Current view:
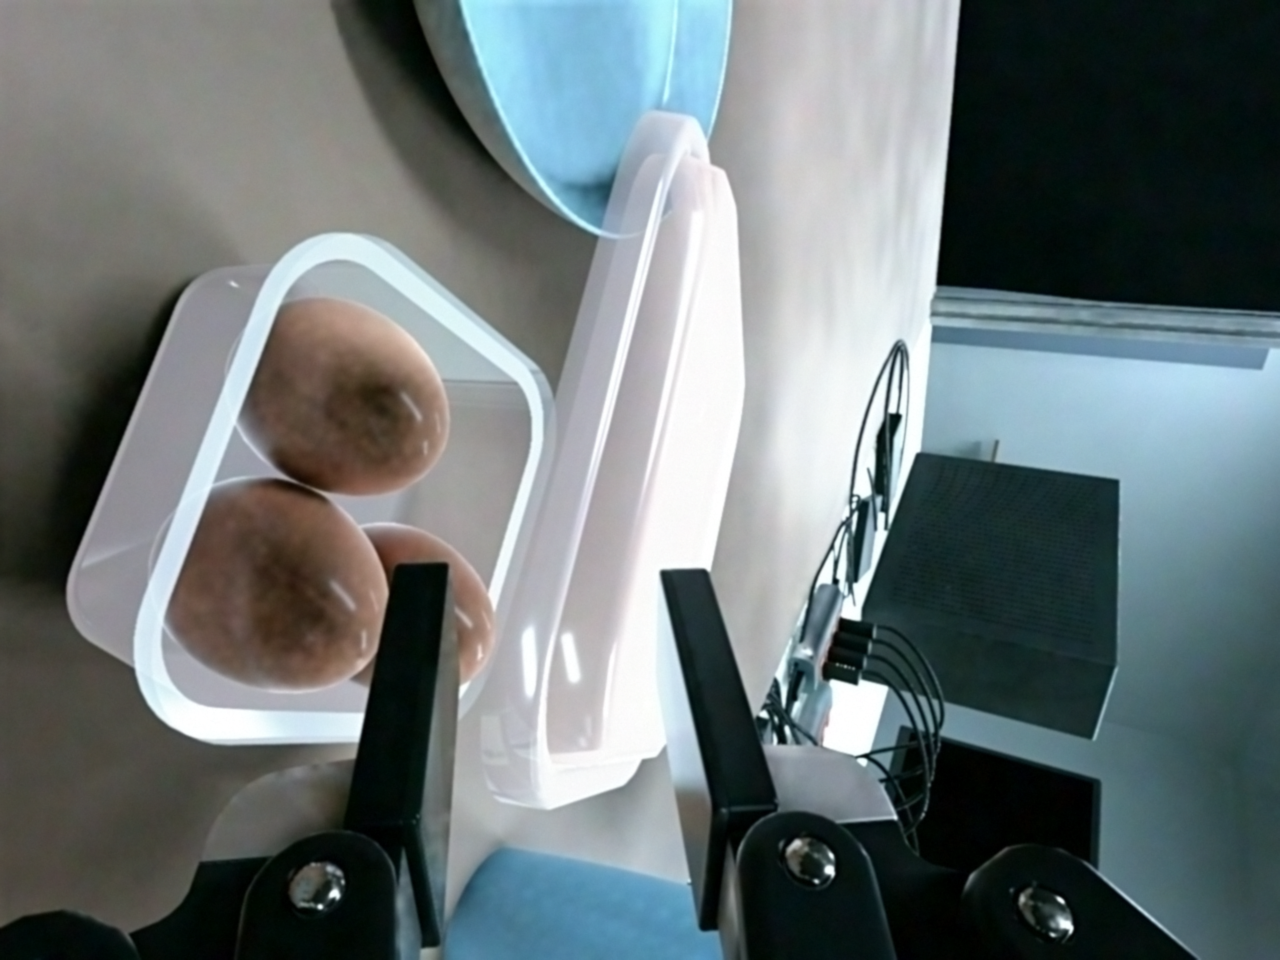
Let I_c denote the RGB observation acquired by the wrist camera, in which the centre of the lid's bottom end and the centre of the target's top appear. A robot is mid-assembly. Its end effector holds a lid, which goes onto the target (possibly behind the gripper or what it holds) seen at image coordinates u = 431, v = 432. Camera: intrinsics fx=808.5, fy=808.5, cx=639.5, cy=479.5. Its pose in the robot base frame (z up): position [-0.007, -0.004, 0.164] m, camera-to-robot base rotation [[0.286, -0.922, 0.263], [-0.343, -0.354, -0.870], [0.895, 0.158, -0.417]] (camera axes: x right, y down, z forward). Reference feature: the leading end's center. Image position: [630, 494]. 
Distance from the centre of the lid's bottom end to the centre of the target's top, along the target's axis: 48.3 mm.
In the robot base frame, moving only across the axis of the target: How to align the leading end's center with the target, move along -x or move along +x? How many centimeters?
+x, 0.6 cm
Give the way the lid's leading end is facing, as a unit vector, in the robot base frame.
[-0.07, 0.22, -0.97]
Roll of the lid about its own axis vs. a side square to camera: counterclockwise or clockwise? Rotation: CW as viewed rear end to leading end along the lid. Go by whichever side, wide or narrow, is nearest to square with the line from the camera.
Clockwise
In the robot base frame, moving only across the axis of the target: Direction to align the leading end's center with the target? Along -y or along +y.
-y
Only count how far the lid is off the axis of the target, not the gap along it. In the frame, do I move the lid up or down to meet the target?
up
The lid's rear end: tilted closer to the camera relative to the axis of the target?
No
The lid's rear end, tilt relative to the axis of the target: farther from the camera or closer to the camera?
Farther
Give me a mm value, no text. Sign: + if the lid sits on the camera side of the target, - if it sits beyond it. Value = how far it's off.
3
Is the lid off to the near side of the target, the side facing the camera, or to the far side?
near
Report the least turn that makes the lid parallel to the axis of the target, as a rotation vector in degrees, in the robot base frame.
[-13, -4, 0]
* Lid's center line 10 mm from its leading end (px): [685, 504]
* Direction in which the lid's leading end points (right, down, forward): [-0.97, -0.17, 0.20]
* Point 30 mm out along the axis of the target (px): [555, 453]
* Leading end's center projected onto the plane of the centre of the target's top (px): [418, 455]
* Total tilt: 13 deg
